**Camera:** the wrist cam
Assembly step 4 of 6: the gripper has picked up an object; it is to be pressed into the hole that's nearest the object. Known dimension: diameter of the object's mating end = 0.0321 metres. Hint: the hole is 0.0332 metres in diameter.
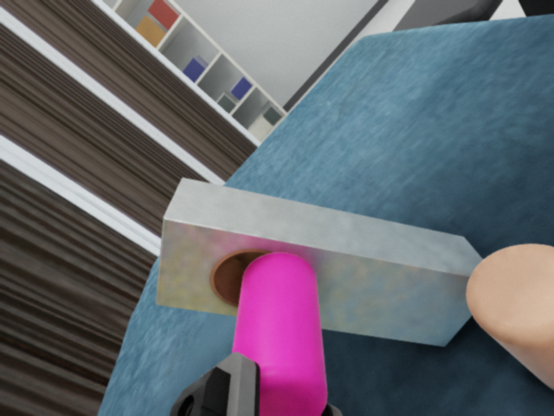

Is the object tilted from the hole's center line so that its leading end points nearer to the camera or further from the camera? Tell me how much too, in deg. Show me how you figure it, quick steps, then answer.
Leading end at [279, 281]
50 mm back along its center line: [282, 397]
If it were straight, that would be at [285, 404]
The difference has a component of 6.4 px nearer to the camera
At about 1.78 px/mm, that's 6.4 / 1.78 = 3.6 mm
Its back end leans asin(3.6 / 50) = 4° that way, so its leading end points further from the camera
Final answer: Further, 4°

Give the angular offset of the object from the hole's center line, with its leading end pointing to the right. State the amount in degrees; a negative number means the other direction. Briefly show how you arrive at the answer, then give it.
Leading end at [279, 281]
50 mm back along its center line: [282, 397]
If it were straight, that would be at [285, 404]
The difference has a component of 3.0 px to the left
At about 3.39 px/mm, that's 3.0 / 3.39 = 0.9 mm
Its back end leans asin(0.9 / 50) = 1° that way, so its leading end points to the right
Final answer: 1

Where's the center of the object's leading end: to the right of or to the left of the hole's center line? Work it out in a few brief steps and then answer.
Leading end at [279, 281], hole at [252, 281]
Gap along the axis ≈ 1.8 mm
Pushed straight in, it lands at [279, 278]
Its miss has a component of 26.9 px to the right
Scale that way ≈ 2.31 px/mm
Offset = 26.9 / 2.31 = 11.6 mm
Final answer: Right
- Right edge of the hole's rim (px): [290, 280]
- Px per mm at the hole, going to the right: 2.3
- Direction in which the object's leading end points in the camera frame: [-0.01, -0.47, 0.88]
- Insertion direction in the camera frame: [-0.03, -0.54, 0.84]
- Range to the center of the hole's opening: 14.4 cm
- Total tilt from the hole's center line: 4°
